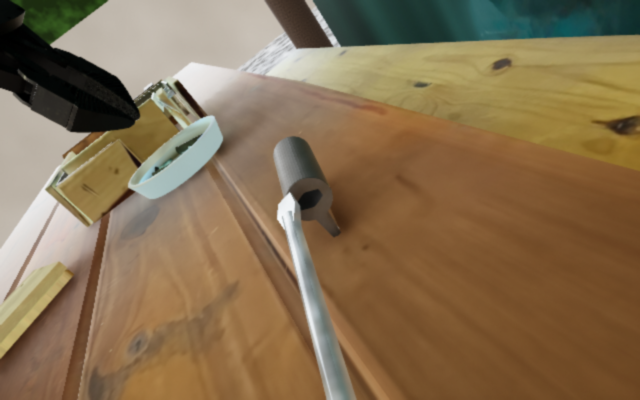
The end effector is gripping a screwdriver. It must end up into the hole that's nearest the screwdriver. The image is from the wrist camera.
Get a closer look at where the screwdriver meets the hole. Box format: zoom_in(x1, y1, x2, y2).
zoom_in(220, 140, 350, 270)
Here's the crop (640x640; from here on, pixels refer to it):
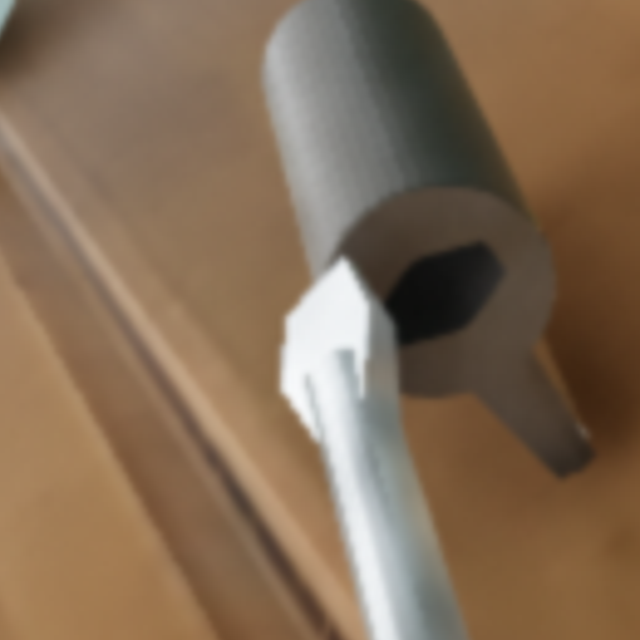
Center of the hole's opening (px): [440, 294]
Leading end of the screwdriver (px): [319, 291]
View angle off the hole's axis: 27°
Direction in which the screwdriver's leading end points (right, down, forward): [-0.19, -0.42, 0.89]
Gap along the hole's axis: 1.7 mm
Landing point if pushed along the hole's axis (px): [317, 282]
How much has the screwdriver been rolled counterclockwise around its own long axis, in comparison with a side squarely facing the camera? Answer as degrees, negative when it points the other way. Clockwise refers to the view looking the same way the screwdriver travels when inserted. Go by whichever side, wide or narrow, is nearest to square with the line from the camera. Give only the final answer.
+33
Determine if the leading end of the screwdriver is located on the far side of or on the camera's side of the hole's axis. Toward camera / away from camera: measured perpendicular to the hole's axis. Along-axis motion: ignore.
Camera's side
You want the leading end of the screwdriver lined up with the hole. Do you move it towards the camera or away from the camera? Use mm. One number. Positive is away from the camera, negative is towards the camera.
+4.5
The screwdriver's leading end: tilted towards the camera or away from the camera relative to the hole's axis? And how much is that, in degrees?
0°
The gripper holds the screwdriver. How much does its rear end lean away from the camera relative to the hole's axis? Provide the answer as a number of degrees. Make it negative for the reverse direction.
0
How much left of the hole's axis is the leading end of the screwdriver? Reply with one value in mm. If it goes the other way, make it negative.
+9.3
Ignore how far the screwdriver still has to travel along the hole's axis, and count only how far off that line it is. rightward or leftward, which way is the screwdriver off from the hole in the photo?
leftward
